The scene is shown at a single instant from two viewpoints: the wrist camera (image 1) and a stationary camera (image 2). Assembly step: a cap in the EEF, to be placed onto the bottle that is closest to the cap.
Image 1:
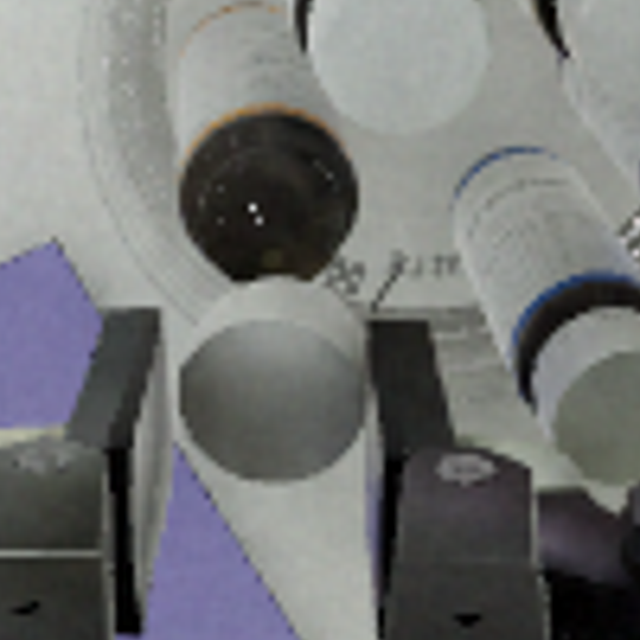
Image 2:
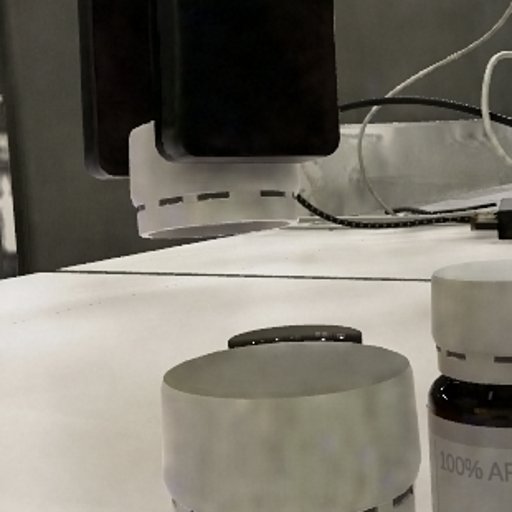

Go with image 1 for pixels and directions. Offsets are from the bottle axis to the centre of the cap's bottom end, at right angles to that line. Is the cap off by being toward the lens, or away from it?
Away from the lens, 10 mm.

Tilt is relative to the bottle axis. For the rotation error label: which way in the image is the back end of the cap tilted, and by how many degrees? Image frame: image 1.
Left, 9°

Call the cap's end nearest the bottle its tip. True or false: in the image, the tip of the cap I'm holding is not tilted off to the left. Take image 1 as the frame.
True

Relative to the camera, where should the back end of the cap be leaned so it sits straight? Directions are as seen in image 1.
Away from the camera

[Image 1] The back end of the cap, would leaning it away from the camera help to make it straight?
Yes
